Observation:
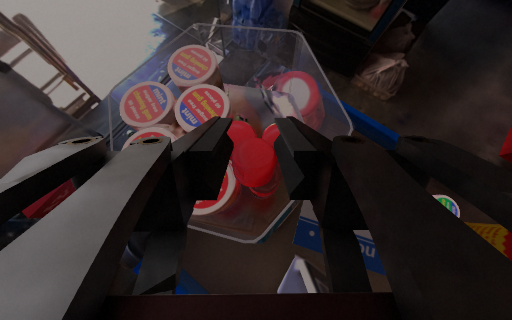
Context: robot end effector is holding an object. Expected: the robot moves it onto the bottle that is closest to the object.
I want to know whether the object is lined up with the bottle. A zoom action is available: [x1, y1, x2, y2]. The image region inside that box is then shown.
[190, 110, 290, 210]
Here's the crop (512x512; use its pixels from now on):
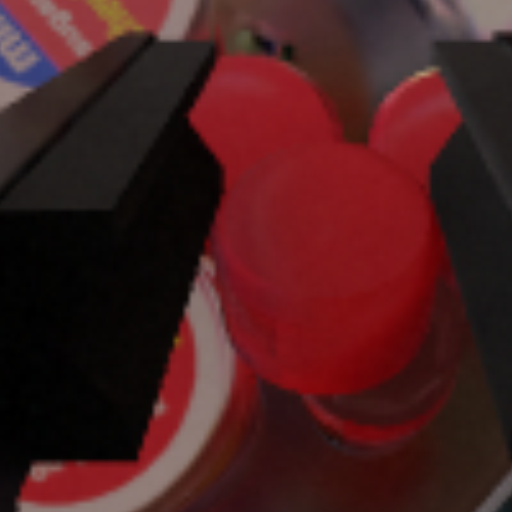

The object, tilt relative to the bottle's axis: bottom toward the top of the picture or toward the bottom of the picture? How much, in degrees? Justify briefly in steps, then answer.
Bottom at (326, 304)
20 mm back along its center line: (326, 210)
If it were straight, that would be at (323, 268)
The difference has a component of 61.4 px toward the top of the picture
At about 8.04 px/mm, that's 61.4 / 8.04 = 7.6 mm
Its top leans asin(7.6 / 20) = 22° that way, so its bottom points toward the bottom of the picture
Answer: down, 22 deg

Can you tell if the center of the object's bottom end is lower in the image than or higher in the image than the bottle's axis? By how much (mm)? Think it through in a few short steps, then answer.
Bottom at (326, 304), bottle at (382, 323)
Gap along the axis ≈ 5.7 mm
Pushed straight on, it lands at (327, 313)
Its miss has a component of 9.8 px toward the top of the picture
Scale that way ≈ 6.82 px/mm
Offset = 9.8 / 6.82 = 1.4 mm
Answer: higher, 1.4 mm

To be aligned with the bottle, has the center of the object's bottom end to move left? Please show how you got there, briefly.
Bottom at (326, 304), bottle at (382, 323)
Gap along the axis ≈ 5.7 mm
Pushed straight on, it lands at (327, 313)
Its miss has a component of 54.4 px left
Scale that way ≈ 6.95 px/mm
Offset = 54.4 / 6.95 = 7.8 mm
Answer: no
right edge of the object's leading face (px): (431, 305)
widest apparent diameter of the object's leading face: 209 px
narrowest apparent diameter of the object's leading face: 171 px
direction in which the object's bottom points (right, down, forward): [-0.01, 0.61, 0.79]
